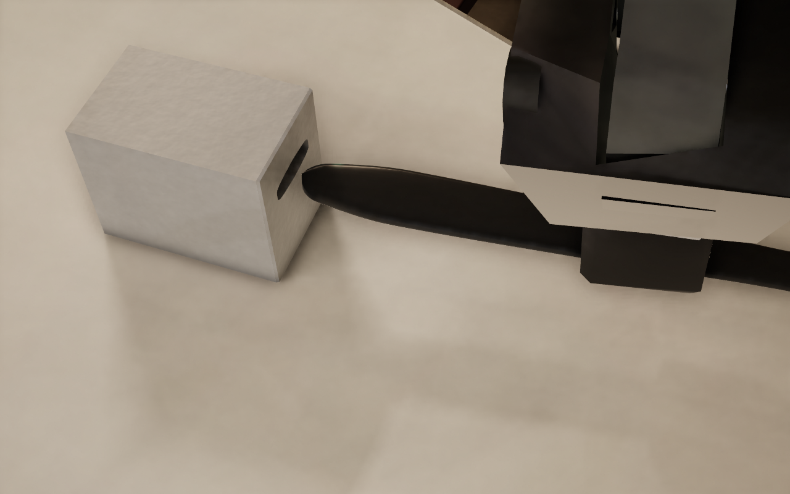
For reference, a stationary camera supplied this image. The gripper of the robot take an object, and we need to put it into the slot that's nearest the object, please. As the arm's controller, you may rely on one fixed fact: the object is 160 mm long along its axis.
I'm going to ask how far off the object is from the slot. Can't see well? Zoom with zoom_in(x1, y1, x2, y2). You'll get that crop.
zoom_in(190, 60, 510, 380)
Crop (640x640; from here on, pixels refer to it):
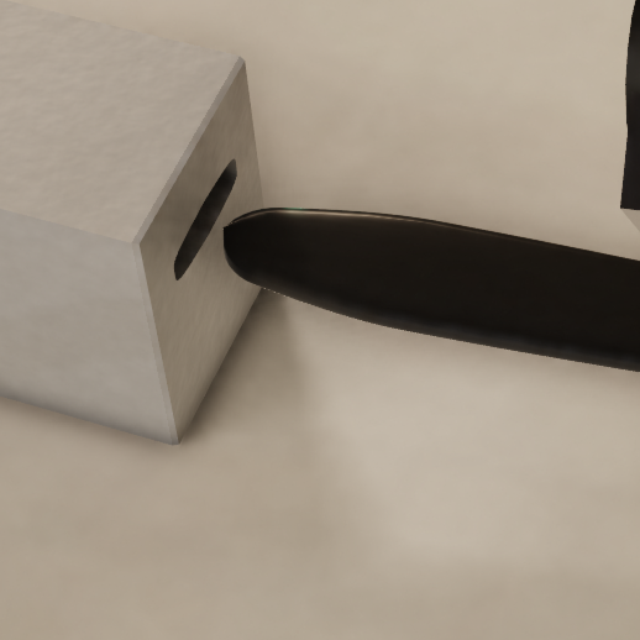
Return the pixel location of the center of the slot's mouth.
[206, 218]
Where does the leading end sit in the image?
[224, 237]
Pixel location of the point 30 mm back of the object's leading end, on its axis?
[536, 294]
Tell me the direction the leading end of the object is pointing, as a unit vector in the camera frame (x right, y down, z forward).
[-0.97, -0.18, 0.17]
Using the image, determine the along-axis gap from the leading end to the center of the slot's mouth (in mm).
1.7 mm
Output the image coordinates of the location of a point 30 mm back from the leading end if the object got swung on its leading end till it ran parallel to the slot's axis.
[527, 316]
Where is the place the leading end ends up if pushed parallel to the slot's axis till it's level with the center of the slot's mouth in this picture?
[207, 233]
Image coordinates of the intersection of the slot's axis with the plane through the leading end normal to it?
[222, 223]
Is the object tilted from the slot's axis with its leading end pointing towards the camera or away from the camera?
Towards
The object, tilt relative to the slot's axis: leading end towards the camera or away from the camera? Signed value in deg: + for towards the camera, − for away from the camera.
4
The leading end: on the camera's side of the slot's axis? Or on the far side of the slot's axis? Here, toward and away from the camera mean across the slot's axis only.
Far side
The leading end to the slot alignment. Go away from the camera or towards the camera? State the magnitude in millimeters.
Towards, 1.4 mm
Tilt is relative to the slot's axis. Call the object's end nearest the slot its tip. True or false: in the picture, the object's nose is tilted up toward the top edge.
False
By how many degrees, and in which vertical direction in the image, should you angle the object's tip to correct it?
4° up
